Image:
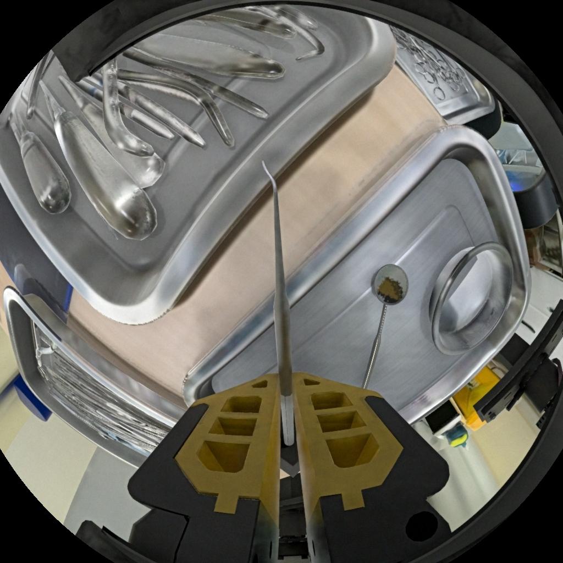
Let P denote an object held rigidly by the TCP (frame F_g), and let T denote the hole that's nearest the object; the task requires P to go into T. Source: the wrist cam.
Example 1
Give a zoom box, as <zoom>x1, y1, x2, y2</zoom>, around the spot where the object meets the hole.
<zoom>250, 380, 350, 480</zoom>
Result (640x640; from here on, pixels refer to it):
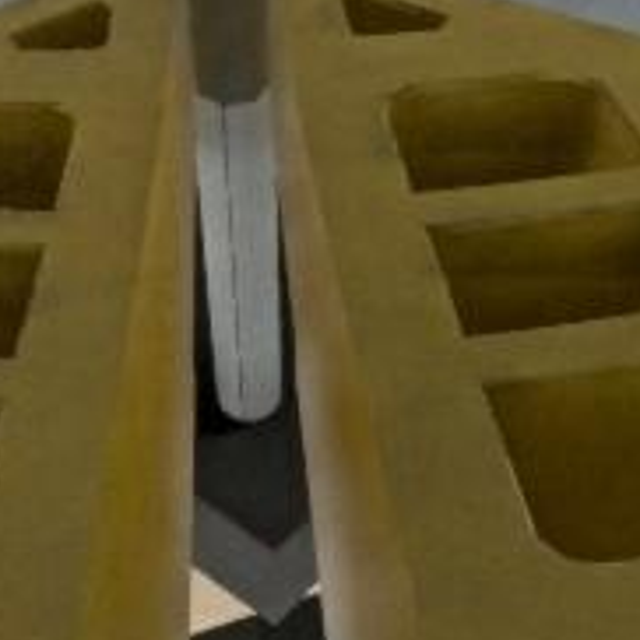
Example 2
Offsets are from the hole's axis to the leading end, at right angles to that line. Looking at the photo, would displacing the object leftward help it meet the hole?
Yes
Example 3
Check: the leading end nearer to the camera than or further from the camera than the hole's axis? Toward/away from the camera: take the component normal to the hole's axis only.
Nearer
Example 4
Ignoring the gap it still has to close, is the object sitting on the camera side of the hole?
Yes
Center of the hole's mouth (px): (213, 386)
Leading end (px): (249, 398)
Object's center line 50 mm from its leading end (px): (230, 56)
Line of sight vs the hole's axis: 28°
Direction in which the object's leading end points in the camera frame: [0.05, 0.92, 0.38]
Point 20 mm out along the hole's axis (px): (205, 276)
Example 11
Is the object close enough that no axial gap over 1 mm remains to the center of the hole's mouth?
Yes
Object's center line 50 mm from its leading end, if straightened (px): (237, 53)
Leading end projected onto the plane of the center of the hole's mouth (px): (249, 400)
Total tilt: 1°
